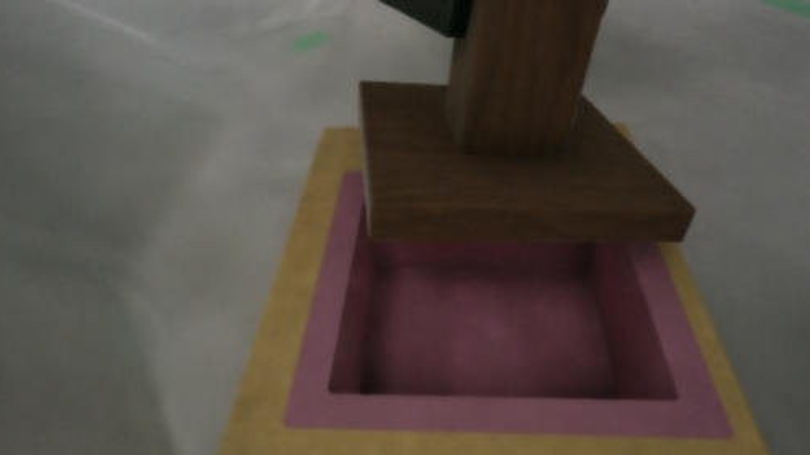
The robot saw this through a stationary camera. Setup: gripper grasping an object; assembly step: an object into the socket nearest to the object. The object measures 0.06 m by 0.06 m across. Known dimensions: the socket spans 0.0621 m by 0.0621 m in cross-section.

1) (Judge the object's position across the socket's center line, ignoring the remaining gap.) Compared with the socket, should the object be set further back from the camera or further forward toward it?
Further forward

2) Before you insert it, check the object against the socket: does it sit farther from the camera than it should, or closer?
Farther

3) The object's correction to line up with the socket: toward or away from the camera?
Toward

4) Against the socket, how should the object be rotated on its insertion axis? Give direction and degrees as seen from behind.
Clockwise 9°

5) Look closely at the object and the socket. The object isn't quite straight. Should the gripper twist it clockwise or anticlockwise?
clockwise

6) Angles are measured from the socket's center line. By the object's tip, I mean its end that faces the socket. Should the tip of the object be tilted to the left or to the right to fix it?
The tip should be tilted to the right.

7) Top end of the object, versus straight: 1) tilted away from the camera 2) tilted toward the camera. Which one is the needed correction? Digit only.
2

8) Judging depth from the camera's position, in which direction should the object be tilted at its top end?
Toward the camera's position
